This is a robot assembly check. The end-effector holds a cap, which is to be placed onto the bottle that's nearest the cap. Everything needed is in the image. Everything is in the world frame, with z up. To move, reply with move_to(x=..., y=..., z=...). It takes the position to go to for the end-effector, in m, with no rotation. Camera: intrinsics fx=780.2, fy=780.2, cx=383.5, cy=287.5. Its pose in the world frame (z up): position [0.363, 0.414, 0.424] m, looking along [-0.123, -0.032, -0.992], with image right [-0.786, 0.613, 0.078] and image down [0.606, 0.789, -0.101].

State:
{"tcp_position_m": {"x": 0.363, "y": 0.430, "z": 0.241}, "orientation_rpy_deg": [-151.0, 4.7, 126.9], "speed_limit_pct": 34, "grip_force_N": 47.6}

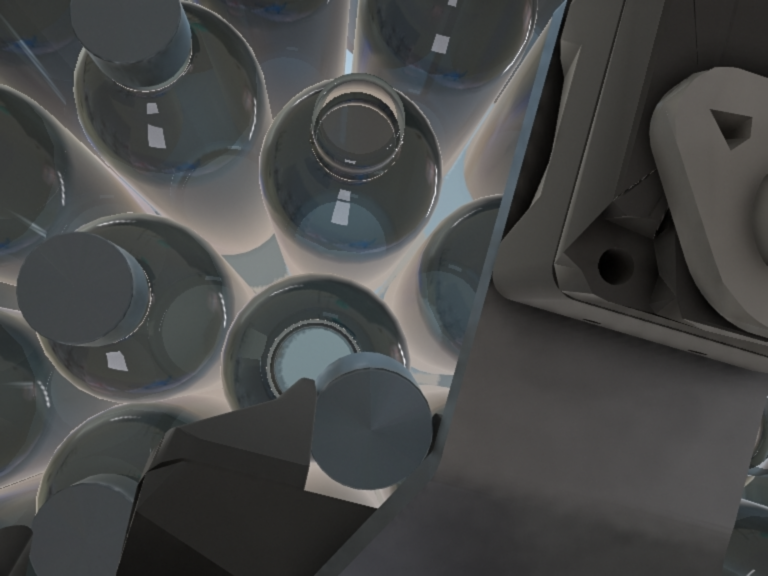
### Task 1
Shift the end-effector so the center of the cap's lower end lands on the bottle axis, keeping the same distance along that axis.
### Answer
move_to(x=0.367, y=0.415, z=0.241)
